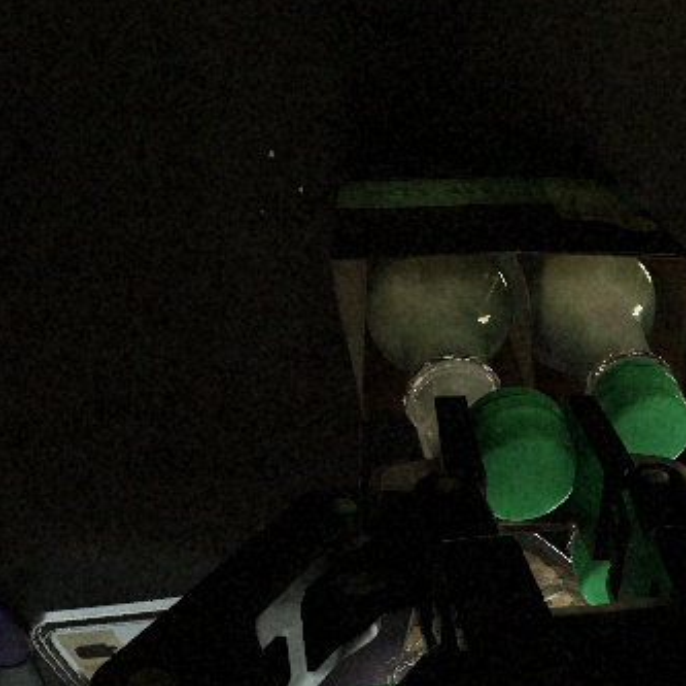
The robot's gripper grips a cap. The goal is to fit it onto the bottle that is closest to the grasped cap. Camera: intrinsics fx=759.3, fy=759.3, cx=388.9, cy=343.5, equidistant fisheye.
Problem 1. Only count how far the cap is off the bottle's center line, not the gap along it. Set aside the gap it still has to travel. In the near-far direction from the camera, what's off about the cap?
It's too near the camera.
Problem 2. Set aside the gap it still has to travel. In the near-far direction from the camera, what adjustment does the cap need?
Move it farther from the camera.
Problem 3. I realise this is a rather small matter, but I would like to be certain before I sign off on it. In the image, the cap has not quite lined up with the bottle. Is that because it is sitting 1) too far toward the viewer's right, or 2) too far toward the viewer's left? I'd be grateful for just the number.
1
